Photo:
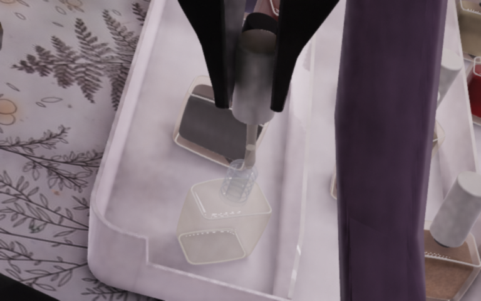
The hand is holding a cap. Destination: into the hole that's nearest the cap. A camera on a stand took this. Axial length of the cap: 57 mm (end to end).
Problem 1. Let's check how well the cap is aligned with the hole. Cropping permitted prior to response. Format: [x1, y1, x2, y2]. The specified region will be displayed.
[210, 100, 310, 200]
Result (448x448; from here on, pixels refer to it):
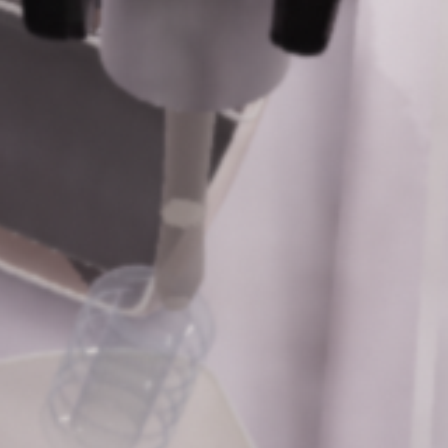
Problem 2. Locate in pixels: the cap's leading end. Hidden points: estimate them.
(176, 303)
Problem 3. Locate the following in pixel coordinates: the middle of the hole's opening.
(154, 308)
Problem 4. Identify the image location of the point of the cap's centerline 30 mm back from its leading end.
(197, 23)
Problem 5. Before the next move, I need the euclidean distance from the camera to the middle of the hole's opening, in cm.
35.4 cm
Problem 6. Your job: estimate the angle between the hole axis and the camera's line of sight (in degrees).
48°
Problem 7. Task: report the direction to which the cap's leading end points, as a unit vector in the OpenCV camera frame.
[-0.05, 0.75, 0.66]
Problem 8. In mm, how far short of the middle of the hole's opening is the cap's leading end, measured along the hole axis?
2 mm
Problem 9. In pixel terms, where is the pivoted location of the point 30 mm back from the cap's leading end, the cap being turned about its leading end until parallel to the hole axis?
(286, 42)
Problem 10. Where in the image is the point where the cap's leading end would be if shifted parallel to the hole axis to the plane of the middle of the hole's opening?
(171, 316)
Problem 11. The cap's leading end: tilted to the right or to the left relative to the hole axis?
Right
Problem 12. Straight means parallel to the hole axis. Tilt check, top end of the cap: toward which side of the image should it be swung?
Right
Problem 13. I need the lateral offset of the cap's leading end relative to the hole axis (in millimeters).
2 mm
